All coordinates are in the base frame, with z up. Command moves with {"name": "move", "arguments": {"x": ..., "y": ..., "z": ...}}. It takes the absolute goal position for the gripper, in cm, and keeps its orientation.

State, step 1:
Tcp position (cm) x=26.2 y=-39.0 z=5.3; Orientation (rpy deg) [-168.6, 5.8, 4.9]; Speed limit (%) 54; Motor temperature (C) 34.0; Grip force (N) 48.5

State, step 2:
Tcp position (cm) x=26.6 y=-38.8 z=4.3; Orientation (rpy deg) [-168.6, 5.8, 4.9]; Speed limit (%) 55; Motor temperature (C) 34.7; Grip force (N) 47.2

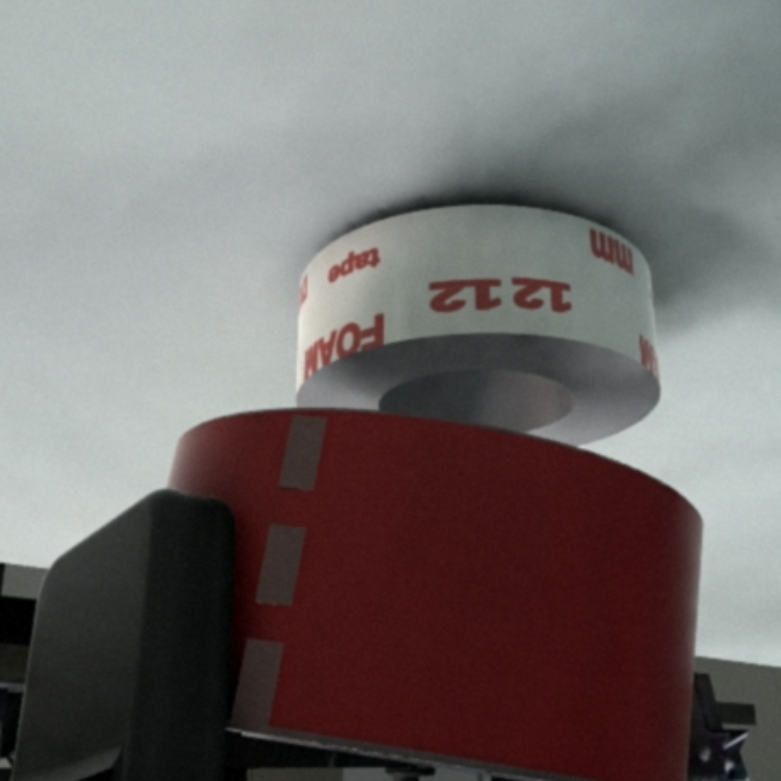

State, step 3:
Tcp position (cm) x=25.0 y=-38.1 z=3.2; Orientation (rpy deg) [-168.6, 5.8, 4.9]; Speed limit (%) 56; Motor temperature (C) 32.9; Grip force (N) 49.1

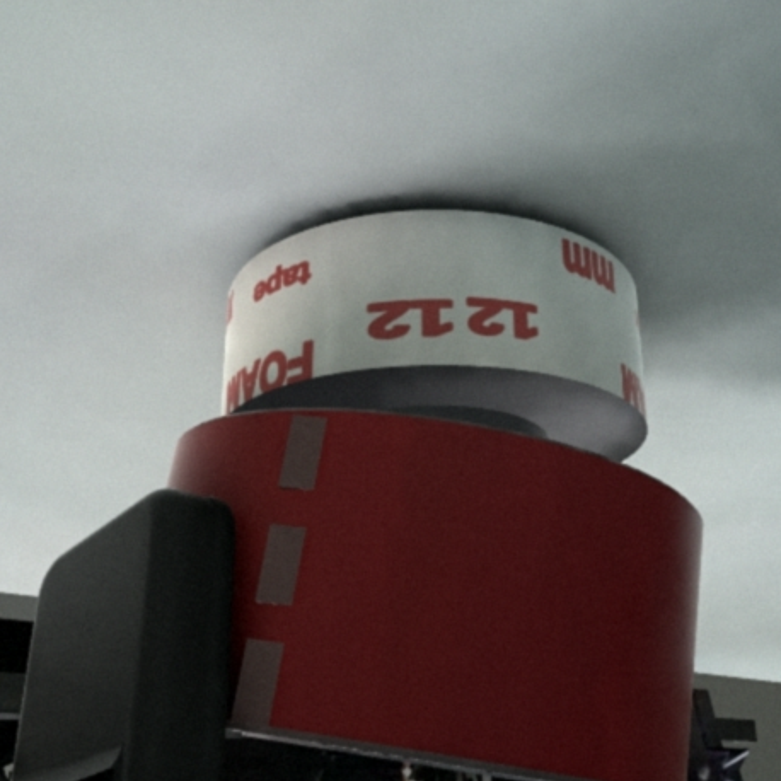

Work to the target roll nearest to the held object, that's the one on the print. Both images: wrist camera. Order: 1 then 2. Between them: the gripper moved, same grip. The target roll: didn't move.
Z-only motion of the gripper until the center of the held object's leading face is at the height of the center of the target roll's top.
{"name": "move", "arguments": {"x": 25.0, "y": -38.1, "z": 2.5}}

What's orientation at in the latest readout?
[-168.6, 5.8, 4.9]

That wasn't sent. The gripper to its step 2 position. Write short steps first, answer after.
Now at x=25.0 y=-38.1 z=3.2
Move by x=1.6 y=-0.7 z=1.1
x: 25.0 + 1.6 = 26.6
y: -38.1 - 0.7 = -38.8
z: 3.2 + 1.1 = 4.3
Final answer: {"name": "move", "arguments": {"x": 26.6, "y": -38.8, "z": 4.3}}
